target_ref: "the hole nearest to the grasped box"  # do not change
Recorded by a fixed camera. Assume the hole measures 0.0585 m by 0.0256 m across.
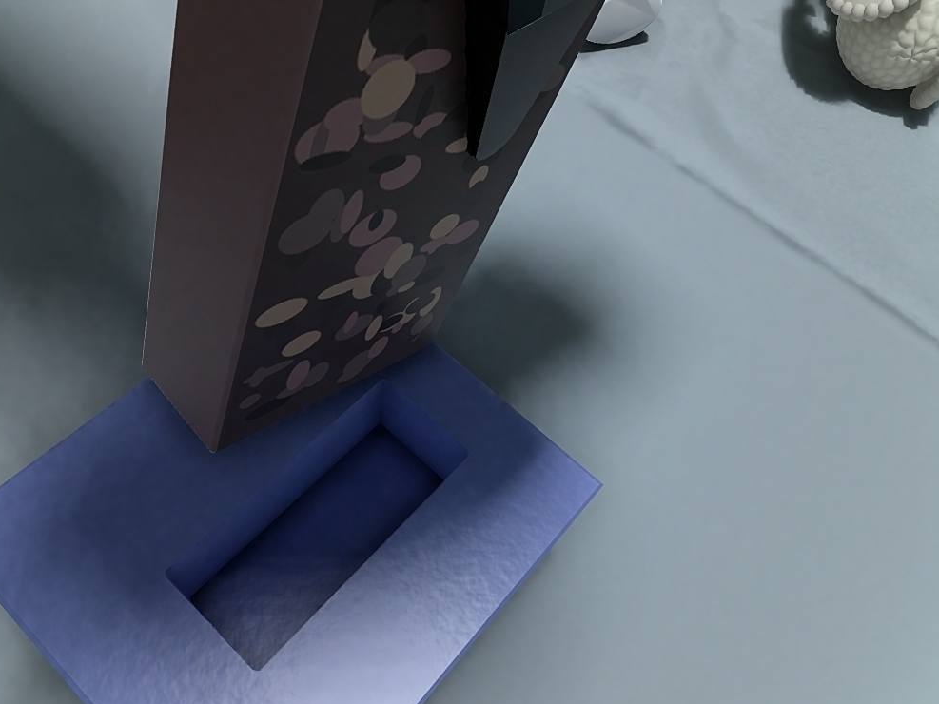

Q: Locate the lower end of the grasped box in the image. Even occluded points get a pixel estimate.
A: (301, 354)

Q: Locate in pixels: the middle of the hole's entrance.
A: (327, 508)

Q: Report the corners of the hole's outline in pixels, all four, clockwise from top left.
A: (162, 573), (384, 376), (471, 453), (256, 673)

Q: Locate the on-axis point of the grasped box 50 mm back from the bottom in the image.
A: (372, 139)

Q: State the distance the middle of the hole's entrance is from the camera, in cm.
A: 14.9 cm

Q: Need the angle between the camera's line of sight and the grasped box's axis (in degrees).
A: 43°

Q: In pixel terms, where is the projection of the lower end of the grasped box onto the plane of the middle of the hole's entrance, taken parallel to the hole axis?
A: (305, 388)

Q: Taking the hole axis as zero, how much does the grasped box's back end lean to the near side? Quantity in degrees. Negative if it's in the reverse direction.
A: -11

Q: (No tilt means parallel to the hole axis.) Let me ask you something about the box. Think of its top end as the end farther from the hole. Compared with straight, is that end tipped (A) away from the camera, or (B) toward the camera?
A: A

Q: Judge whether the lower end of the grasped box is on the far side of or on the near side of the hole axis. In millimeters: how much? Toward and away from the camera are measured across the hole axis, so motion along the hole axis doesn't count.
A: far side, 27.1 mm

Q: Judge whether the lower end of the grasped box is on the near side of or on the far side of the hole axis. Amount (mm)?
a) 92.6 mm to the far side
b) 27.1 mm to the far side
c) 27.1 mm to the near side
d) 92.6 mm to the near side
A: b

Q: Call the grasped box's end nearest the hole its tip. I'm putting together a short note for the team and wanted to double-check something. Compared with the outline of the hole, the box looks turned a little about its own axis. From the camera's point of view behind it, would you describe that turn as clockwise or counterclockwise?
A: Clockwise

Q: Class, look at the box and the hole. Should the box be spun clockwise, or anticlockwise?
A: anticlockwise
